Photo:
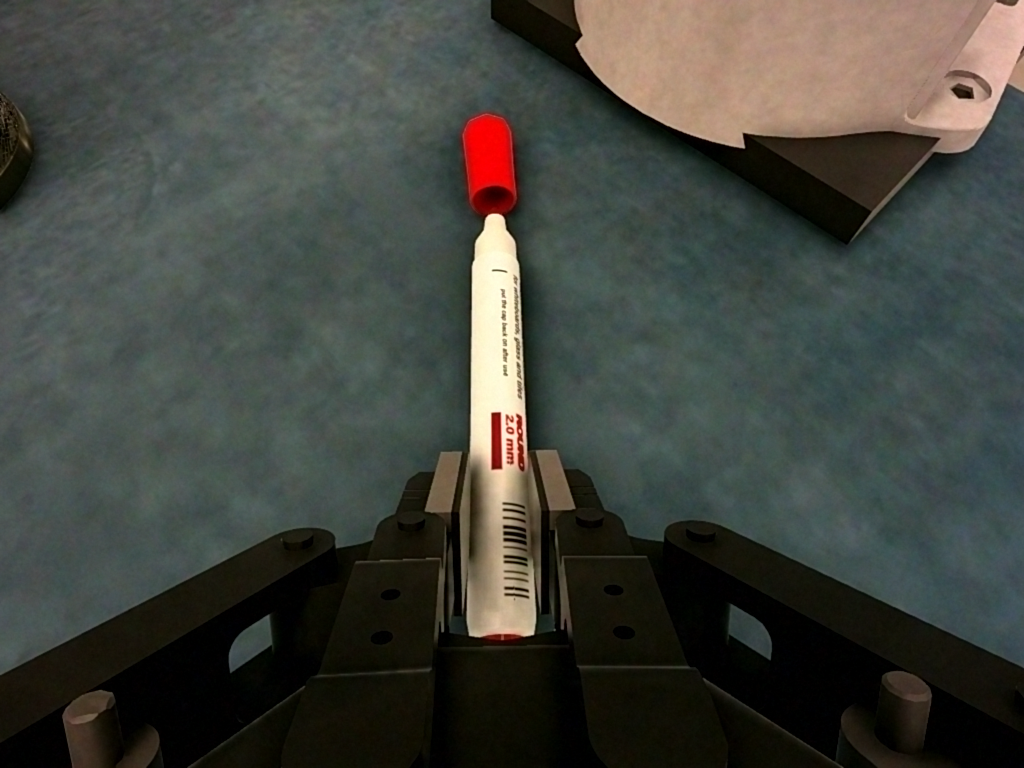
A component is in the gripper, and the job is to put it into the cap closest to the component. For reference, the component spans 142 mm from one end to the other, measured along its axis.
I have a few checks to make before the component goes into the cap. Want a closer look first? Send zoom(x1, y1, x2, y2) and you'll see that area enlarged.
zoom(400, 160, 550, 310)
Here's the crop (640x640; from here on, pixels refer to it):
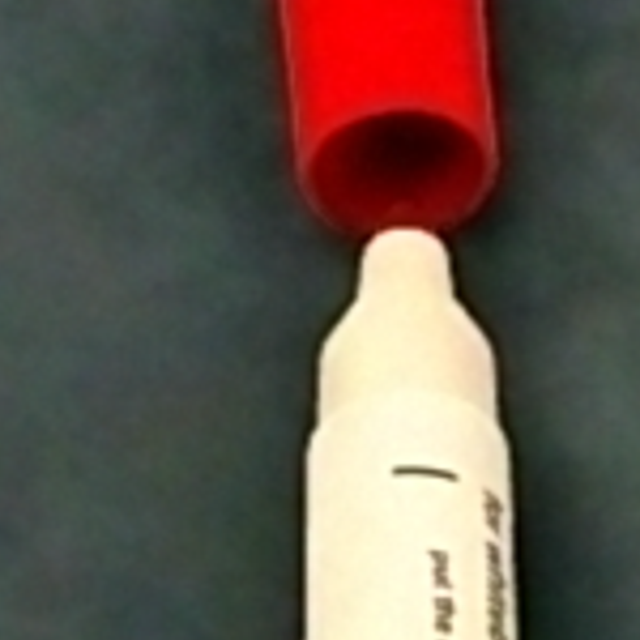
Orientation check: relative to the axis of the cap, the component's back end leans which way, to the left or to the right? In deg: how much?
left, 3°
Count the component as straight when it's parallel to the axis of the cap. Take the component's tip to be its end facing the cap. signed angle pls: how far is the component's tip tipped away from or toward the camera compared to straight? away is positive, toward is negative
+5°
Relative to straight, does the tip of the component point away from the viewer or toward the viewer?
away
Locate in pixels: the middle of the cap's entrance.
(398, 174)
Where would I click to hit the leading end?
(404, 206)
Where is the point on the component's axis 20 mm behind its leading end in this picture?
(407, 395)
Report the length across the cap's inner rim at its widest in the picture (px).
170 px
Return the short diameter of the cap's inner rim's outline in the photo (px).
120 px
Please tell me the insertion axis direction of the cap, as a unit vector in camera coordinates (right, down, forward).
[-0.09, -0.89, 0.46]
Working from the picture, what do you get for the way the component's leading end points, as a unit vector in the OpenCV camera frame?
[-0.03, -0.84, 0.54]
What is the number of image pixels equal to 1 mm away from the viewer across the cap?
9.0
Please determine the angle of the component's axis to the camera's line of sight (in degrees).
42°
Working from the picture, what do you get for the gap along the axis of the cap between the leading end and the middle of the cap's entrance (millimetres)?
3.5 mm
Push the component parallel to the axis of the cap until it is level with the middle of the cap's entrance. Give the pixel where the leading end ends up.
(400, 172)
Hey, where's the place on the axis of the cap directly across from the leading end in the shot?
(402, 208)
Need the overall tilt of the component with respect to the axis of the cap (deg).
6°
